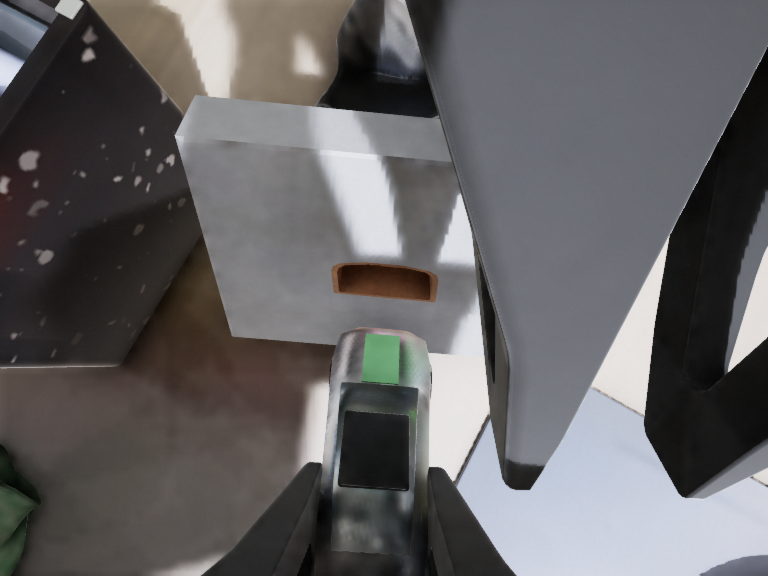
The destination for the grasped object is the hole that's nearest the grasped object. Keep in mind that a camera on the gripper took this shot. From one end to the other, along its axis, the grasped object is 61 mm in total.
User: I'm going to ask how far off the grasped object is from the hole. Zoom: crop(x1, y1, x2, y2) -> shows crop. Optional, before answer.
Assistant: crop(180, 146, 610, 576)
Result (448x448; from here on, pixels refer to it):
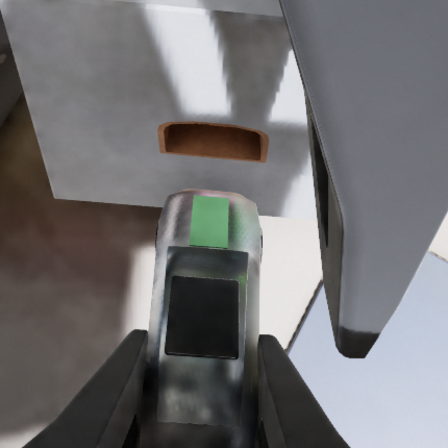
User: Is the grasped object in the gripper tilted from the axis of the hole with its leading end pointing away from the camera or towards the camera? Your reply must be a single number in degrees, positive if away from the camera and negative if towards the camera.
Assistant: 1.2
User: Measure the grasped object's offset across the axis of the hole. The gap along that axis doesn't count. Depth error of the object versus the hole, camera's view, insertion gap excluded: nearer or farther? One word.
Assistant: farther
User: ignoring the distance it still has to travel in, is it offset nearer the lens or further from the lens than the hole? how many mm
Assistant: further from the lens, 4.2 mm
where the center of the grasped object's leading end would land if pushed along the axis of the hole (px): (214, 151)
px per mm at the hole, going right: 3.9
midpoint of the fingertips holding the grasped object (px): (202, 356)
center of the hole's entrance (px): (214, 141)
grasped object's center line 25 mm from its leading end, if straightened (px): (206, 291)
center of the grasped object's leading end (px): (212, 194)
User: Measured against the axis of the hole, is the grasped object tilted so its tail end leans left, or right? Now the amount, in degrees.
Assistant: 0.0 degrees
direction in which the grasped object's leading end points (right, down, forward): [0.05, -0.77, 0.64]
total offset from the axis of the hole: 4.2 mm
